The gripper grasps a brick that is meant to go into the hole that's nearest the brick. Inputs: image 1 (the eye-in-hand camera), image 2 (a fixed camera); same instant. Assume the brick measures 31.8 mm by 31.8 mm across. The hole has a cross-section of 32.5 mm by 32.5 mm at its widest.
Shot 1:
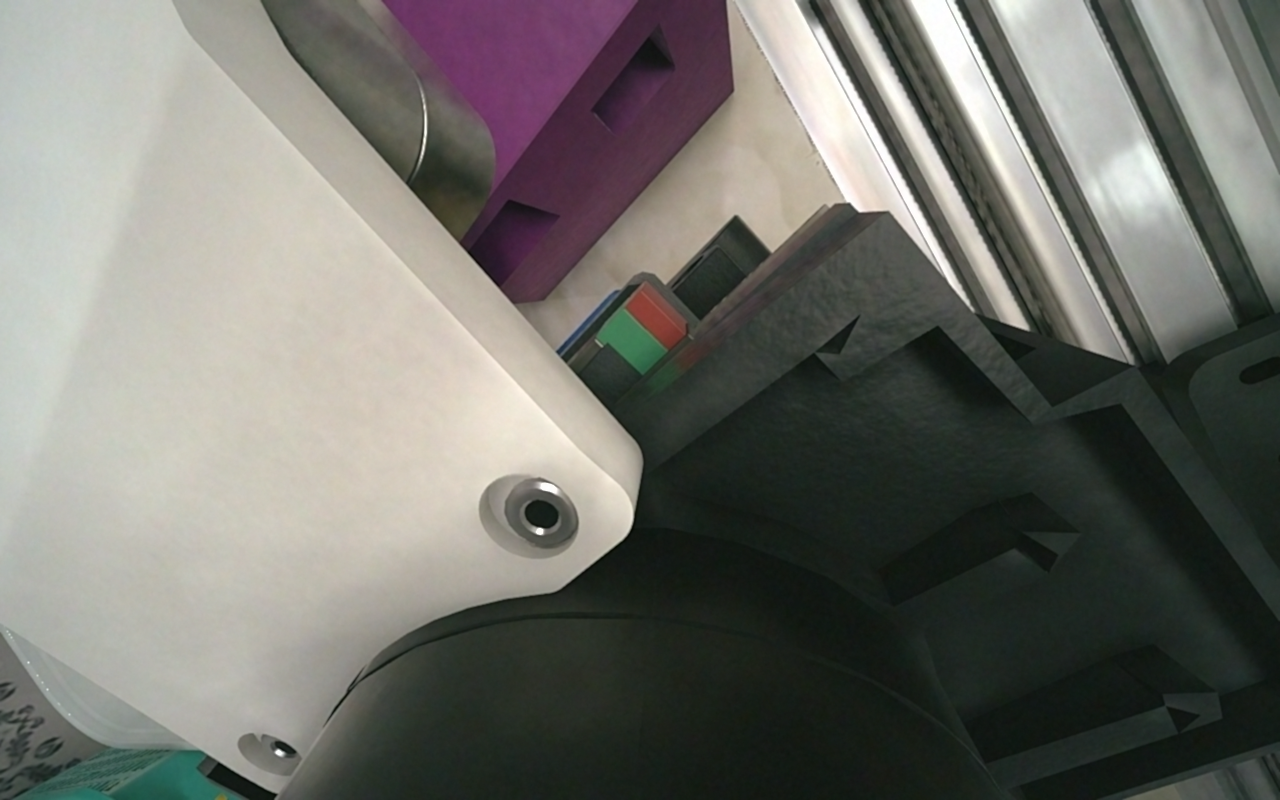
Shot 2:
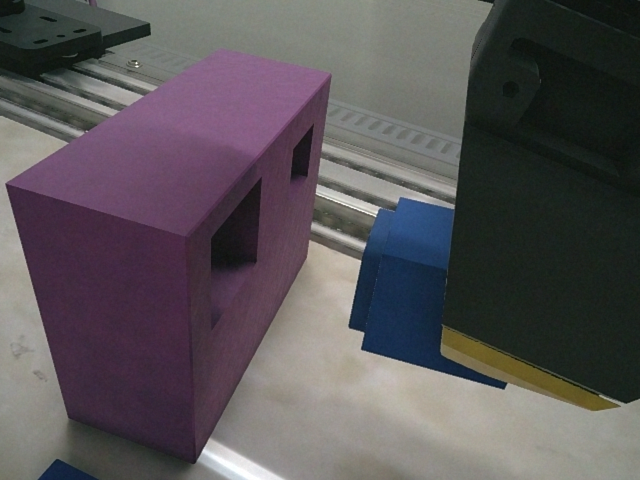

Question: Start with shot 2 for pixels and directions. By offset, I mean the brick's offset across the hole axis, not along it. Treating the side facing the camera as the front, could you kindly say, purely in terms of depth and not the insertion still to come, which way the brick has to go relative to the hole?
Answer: Toward the front

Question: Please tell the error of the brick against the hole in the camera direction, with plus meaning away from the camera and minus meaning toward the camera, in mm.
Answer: +4 mm

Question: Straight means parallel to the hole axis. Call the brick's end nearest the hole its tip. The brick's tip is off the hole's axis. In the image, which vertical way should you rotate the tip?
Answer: Up

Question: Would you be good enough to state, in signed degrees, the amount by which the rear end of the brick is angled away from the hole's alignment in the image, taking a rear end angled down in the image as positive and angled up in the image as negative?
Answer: -2°

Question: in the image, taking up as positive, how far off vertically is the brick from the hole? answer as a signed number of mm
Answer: +6 mm
